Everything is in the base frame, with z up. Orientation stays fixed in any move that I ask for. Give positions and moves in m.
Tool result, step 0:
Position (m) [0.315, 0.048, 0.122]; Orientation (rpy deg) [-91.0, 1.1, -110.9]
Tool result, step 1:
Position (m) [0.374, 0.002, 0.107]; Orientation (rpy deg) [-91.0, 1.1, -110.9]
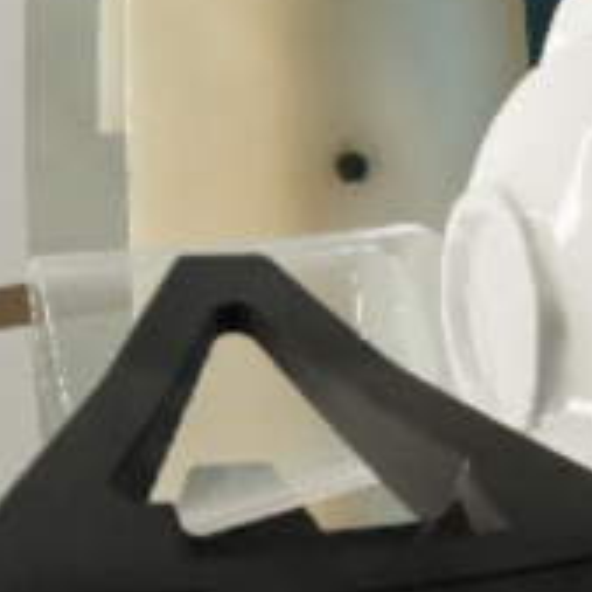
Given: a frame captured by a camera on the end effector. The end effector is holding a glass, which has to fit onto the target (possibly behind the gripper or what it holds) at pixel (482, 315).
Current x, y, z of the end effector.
[0.374, 0.002, 0.107]
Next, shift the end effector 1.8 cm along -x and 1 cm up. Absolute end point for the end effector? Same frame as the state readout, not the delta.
[0.356, 0.002, 0.117]
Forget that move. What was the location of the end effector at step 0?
[0.315, 0.048, 0.122]
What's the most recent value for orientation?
[-91.0, 1.1, -110.9]
